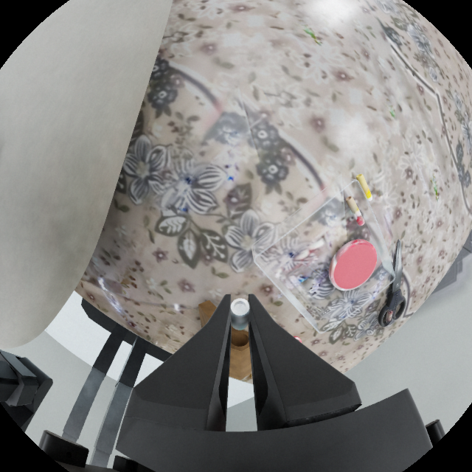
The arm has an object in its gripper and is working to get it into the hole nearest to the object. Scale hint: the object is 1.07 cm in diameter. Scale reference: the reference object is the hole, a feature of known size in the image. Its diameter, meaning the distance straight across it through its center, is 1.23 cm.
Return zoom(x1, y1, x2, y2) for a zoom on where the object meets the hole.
zoom(180, 260, 300, 380)
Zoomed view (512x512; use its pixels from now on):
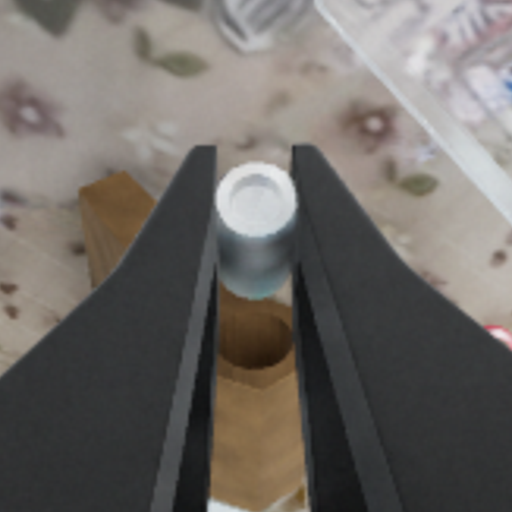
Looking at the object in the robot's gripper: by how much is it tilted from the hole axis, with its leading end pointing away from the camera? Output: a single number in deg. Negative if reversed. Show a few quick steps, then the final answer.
If it were straight, the object would be seen about 44° from end-on
It's seen about 16° from end-on
Its rear end leans 44 - 16 = 28° towards the camera, so its leading end points away from the camera
Answer: 28
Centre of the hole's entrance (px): [253, 339]
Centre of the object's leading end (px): [253, 266]
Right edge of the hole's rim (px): [293, 339]
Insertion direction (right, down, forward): [0.00, 0.93, 0.36]
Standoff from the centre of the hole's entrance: 16.8 mm
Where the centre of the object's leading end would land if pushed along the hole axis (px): [251, 337]
